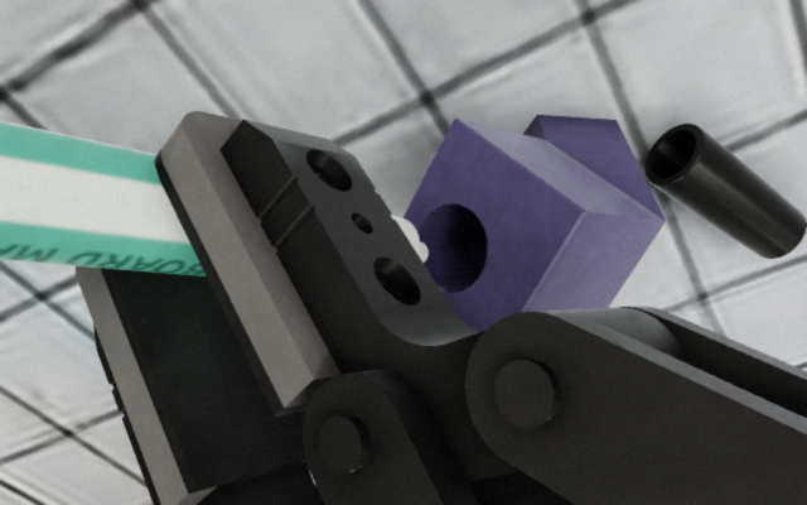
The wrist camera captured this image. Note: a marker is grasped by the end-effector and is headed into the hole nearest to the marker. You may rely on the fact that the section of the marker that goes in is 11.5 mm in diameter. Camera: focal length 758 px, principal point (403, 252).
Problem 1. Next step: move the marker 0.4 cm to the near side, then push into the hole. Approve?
No. Tilt the marker's back end 4 degrees toward the bottom of the picture, pivoting on its leading end. Then make that move, and guide it straight in.

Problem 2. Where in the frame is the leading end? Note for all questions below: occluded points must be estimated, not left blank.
(426, 254)

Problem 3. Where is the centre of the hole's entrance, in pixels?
(450, 248)

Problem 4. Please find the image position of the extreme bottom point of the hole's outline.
(449, 293)

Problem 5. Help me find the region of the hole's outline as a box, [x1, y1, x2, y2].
[415, 204, 487, 293]

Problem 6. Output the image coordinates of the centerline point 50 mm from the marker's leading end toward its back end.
(193, 219)

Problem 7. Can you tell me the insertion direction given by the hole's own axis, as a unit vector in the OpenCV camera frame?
[0.65, 0.02, 0.76]

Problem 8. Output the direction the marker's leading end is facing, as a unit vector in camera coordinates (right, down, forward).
[0.63, 0.09, 0.77]

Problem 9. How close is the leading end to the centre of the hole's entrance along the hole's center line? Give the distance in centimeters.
0.2 cm

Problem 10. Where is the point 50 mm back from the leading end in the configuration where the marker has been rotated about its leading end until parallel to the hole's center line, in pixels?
(186, 249)

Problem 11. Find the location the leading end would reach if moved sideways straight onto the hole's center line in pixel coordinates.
(443, 248)
